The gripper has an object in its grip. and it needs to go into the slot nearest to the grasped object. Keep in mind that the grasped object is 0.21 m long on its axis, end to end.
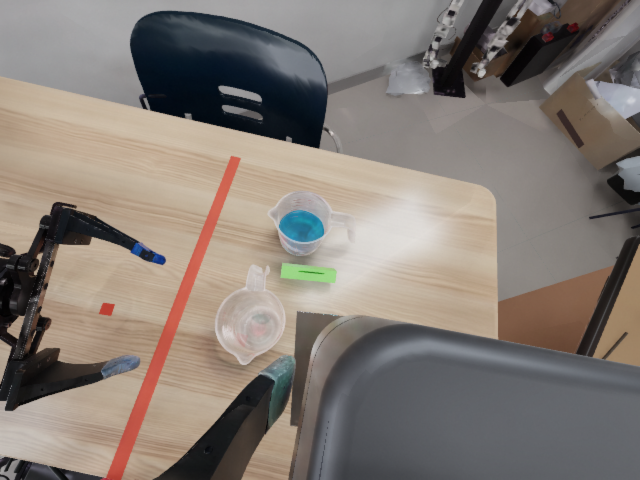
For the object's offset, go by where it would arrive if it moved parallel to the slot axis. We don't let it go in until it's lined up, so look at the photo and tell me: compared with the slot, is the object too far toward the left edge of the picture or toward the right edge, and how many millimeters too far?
Toward the left edge, 9.0 mm

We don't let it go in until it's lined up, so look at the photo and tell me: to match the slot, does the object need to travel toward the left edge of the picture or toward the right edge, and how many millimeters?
Toward the right edge, 9.0 mm
